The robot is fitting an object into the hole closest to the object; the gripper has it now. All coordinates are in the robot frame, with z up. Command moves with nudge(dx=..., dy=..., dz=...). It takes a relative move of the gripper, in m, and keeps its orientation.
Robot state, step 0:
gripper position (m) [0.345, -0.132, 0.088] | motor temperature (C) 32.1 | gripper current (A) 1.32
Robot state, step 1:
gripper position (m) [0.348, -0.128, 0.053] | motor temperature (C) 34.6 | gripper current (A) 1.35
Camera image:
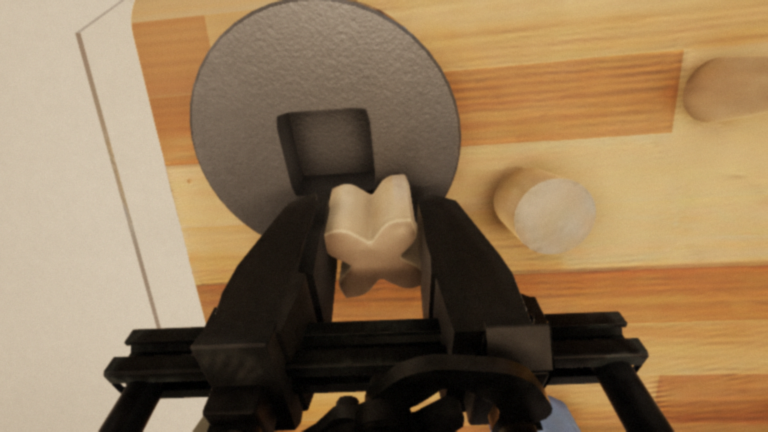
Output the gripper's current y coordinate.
-0.128 m

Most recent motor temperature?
34.6 C

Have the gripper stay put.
nudge(dx=0.000, dy=0.000, dz=0.000)
